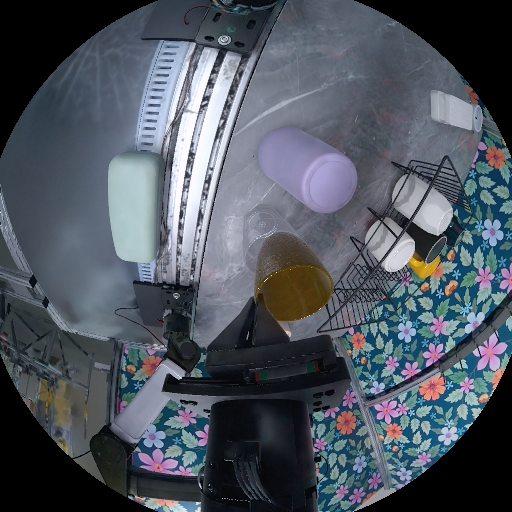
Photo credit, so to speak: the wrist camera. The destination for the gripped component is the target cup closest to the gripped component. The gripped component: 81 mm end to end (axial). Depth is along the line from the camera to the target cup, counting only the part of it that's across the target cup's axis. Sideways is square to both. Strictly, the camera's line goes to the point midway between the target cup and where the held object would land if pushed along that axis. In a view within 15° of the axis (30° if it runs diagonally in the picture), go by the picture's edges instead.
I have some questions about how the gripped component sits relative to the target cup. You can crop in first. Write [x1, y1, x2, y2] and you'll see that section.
[210, 180, 380, 350]
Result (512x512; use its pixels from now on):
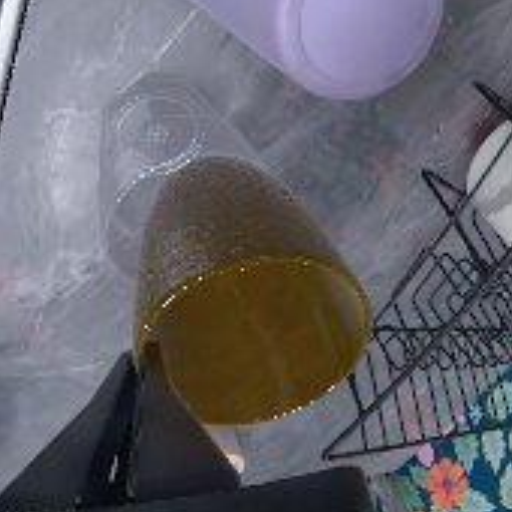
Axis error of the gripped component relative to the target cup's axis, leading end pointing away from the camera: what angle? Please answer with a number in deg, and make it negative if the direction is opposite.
9
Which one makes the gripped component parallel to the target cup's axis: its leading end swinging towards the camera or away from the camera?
towards
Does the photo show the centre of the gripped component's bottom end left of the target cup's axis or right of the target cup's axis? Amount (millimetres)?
right, 10.9 mm
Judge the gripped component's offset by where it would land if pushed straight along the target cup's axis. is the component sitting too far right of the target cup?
yes
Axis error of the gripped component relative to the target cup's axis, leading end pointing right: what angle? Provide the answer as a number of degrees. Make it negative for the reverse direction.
4
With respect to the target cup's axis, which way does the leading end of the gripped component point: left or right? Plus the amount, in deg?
right, 4°
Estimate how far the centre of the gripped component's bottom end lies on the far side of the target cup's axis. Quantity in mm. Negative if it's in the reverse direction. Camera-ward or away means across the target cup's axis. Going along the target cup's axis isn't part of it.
-18.7
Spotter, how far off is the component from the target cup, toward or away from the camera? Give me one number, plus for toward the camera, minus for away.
+18.7 mm
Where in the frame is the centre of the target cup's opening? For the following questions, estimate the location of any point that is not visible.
[195, 230]
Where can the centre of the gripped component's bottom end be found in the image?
[213, 207]
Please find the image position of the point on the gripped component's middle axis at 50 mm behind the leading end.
[237, 287]
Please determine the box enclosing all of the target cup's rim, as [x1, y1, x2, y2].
[108, 157, 278, 291]
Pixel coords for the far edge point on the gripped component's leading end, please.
[230, 251]
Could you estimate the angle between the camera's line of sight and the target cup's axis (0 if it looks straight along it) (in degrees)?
45°
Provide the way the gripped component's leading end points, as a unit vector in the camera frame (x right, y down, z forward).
[-0.05, -0.56, 0.82]
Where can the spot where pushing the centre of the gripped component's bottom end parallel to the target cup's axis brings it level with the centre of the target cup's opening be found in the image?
[206, 191]
